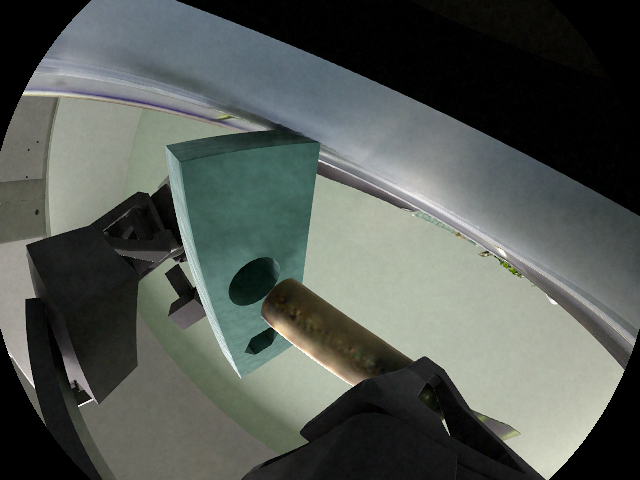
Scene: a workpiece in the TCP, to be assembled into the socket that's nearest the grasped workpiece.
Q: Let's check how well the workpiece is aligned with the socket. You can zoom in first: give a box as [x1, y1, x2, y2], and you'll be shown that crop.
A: [170, 150, 450, 430]
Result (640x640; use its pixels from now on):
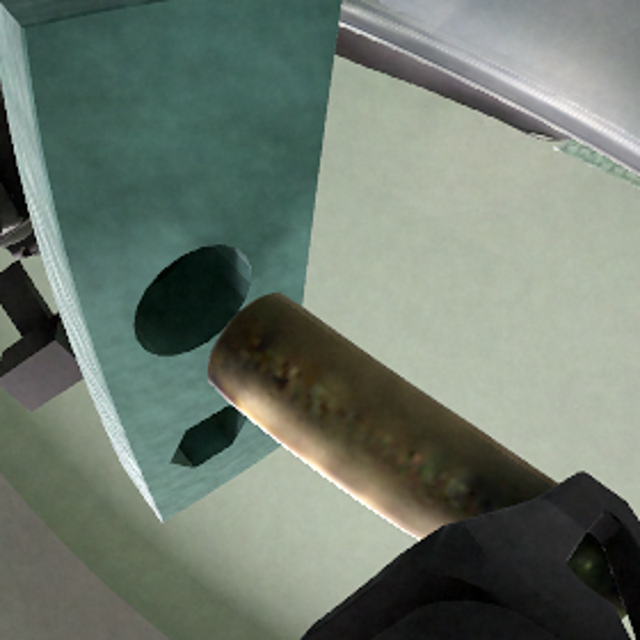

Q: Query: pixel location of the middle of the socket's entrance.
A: (195, 303)

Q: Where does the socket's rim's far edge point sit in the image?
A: (221, 331)

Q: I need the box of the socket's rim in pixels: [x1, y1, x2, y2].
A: [133, 245, 251, 355]

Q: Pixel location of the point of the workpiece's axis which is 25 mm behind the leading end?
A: (332, 404)

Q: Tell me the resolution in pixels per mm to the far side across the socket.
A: 2.6

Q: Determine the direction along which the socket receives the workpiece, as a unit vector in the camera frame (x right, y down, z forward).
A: [-0.69, -0.50, 0.53]

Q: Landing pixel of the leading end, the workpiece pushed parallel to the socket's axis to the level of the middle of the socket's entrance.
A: (207, 297)

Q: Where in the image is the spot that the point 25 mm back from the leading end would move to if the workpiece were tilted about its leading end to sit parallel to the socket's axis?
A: (317, 412)

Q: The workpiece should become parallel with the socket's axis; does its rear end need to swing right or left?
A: left

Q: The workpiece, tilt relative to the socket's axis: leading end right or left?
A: left

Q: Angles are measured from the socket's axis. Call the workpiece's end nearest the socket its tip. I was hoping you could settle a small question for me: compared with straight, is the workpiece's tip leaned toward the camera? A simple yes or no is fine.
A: Yes

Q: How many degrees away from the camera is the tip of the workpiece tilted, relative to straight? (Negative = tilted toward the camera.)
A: -13.0°

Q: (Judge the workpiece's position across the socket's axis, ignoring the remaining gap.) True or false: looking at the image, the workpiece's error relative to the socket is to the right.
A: True

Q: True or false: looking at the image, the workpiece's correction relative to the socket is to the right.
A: False

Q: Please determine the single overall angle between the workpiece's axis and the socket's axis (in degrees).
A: 15.2°

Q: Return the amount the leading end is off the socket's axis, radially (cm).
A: 0.31 cm
